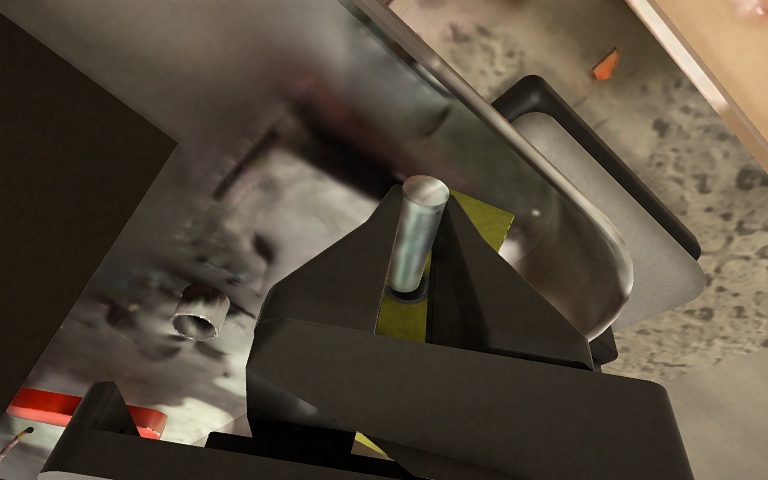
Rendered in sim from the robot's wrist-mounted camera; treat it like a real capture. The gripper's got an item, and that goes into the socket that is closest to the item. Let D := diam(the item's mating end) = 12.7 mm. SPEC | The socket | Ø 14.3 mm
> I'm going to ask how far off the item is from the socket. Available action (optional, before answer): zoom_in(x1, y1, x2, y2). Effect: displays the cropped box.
zoom_in(300, 140, 490, 330)
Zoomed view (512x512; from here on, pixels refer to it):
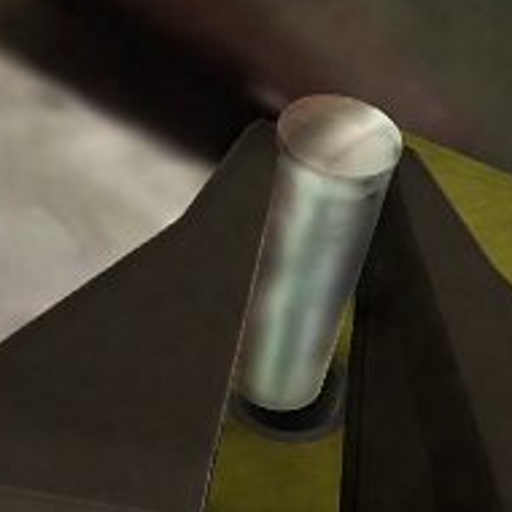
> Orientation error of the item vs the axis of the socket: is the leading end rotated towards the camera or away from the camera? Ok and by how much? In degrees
1 degree towards
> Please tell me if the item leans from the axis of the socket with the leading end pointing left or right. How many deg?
0 degrees
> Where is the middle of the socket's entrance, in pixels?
[286, 387]
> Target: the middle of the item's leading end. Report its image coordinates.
[275, 376]
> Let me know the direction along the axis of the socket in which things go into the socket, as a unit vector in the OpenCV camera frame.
[-0.14, 0.68, 0.72]
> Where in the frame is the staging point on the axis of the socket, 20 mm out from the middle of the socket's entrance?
[315, 282]
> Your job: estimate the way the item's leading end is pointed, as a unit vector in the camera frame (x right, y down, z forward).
[-0.15, 0.70, 0.70]
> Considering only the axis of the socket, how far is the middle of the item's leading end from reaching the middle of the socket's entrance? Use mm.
2 mm
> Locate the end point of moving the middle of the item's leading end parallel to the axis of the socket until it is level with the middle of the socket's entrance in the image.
[273, 386]
